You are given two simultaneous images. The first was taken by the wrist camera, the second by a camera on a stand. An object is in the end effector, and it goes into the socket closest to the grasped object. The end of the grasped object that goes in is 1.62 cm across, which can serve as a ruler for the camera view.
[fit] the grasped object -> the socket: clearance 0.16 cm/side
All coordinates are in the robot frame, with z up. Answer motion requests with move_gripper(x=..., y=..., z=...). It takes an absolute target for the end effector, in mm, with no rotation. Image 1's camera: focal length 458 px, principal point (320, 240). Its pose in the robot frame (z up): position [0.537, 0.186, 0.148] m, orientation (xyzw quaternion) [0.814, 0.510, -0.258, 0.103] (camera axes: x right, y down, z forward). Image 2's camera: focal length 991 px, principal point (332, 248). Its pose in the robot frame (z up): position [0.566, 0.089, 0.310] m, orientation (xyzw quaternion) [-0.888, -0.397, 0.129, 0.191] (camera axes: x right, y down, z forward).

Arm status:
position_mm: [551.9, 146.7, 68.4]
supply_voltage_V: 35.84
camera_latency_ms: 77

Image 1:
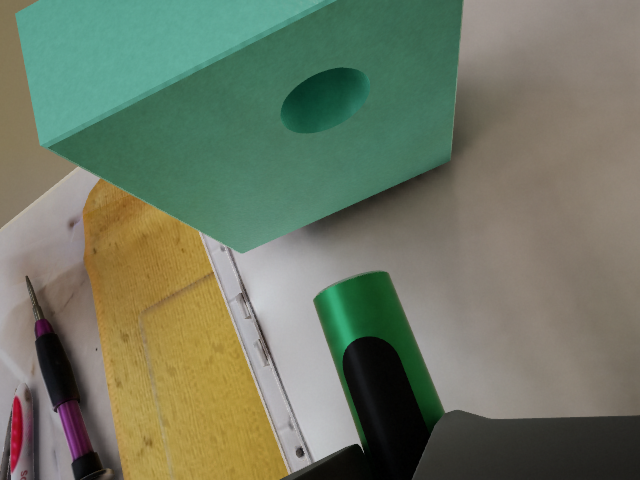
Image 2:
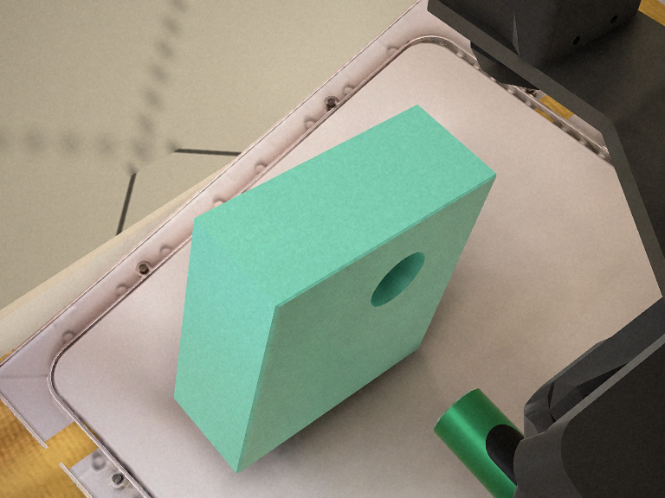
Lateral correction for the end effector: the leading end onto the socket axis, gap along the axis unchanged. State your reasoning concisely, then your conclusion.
Now at [551.9, 146.7, 68.4]
Move by [0.0, 12.3, 4.6]
x: 551.9 + 0.0 = 551.9
y: 146.7 + 12.3 = 159.0
z: 68.4 + 4.6 = 73.0
Final answer: move_gripper(x=551.9, y=159.0, z=73.0)
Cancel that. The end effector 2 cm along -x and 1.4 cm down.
move_gripper(x=531.9, y=146.7, z=54.4)
